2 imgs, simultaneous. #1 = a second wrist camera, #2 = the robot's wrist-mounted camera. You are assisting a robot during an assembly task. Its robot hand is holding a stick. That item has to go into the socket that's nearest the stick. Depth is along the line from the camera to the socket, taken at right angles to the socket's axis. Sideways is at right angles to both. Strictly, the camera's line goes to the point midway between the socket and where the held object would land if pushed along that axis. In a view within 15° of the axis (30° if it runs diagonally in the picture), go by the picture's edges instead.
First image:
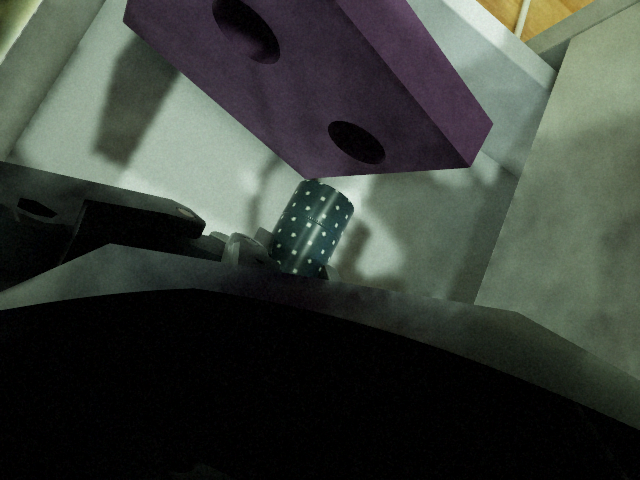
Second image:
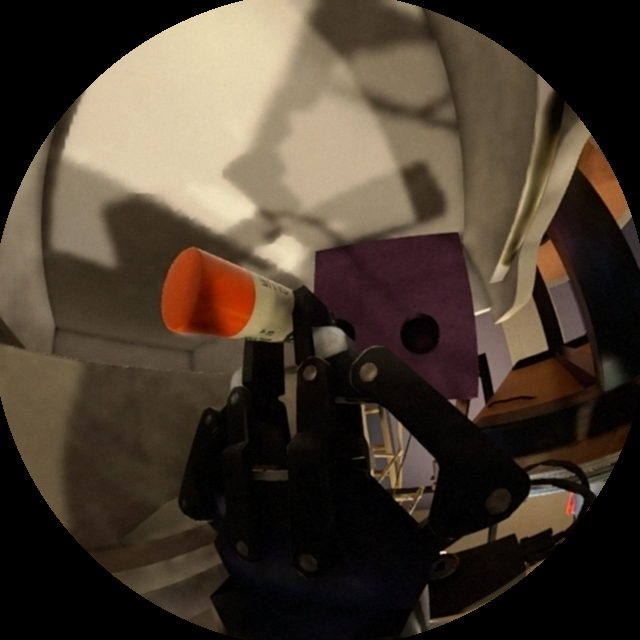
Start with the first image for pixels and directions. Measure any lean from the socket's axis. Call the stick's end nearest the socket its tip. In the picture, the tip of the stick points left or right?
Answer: left
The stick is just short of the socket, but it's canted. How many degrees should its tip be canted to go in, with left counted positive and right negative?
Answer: -4.0°
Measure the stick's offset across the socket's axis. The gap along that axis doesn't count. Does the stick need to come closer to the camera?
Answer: Yes.
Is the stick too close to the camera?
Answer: No.
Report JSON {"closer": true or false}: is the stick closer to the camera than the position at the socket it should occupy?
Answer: {"closer": false}
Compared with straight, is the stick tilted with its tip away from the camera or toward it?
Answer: It's tilted with its tip away from the camera.
